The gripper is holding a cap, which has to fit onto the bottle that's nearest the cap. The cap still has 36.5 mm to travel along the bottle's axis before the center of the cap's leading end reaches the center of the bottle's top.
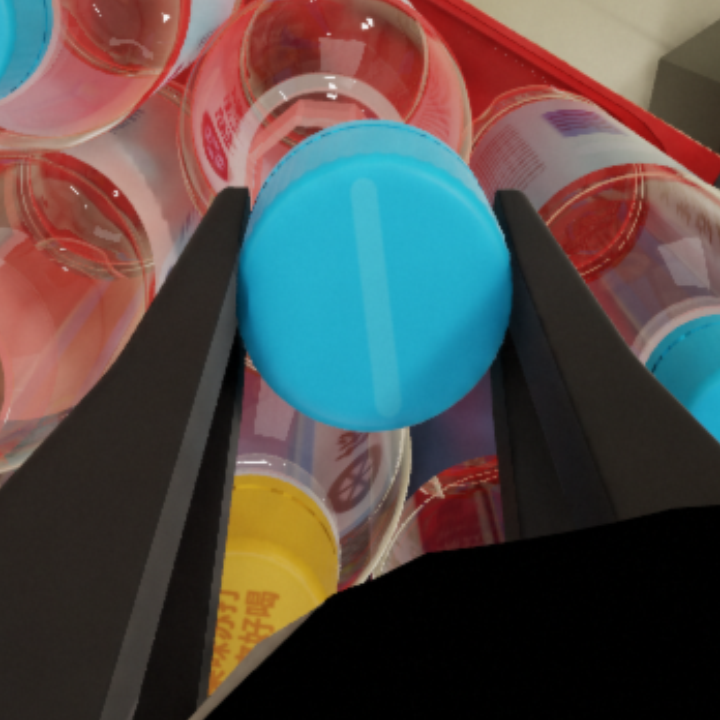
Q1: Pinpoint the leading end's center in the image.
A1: [370, 242]
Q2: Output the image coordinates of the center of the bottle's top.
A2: [318, 191]
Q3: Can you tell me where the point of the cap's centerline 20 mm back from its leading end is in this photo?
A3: [375, 296]
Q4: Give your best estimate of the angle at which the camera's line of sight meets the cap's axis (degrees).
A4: 15.5°
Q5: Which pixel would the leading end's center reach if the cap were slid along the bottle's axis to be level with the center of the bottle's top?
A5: [366, 175]
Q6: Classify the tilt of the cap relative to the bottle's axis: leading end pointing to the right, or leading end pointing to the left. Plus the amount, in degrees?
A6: Left, 0.5°
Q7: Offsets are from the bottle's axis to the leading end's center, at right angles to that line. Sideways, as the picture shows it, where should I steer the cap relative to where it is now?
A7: Further left
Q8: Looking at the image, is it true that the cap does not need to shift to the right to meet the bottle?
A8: Yes
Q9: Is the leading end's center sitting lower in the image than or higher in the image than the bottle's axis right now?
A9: Higher
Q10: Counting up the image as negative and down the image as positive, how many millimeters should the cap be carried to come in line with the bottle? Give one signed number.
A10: +2.3 mm
